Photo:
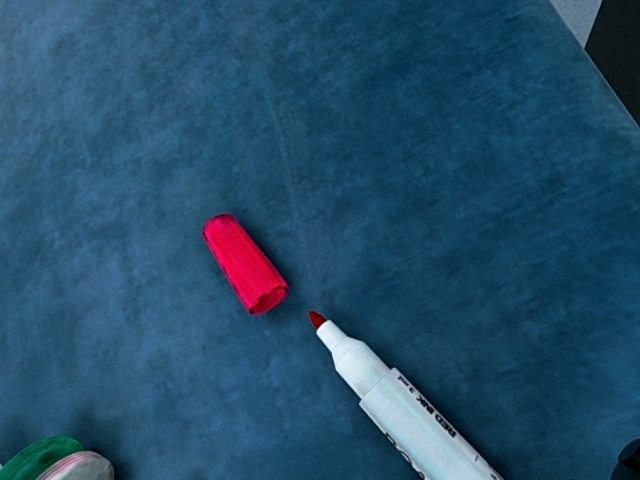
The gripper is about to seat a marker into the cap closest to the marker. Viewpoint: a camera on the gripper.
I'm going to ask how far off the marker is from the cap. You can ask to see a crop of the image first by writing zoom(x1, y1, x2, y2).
zoom(230, 230, 430, 430)
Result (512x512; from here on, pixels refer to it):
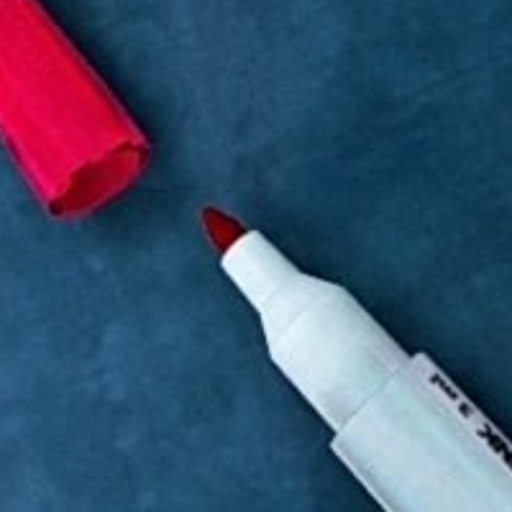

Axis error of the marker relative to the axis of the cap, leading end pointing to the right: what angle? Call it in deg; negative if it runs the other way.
-6

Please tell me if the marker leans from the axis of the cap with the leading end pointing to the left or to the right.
Left
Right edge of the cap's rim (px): (138, 153)

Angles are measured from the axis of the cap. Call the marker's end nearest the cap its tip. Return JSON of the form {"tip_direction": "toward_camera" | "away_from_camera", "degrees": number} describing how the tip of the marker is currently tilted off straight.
{"tip_direction": "away_from_camera", "degrees": 3}

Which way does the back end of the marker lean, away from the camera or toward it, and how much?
Toward the camera, 3 degrees.
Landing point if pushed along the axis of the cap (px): (148, 132)
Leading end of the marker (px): (204, 209)
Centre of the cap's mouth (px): (101, 180)

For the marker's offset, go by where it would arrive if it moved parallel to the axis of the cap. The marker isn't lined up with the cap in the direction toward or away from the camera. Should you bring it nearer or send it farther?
Farther
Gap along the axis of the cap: 13.7 mm
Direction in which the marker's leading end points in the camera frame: [-0.65, -0.62, 0.43]
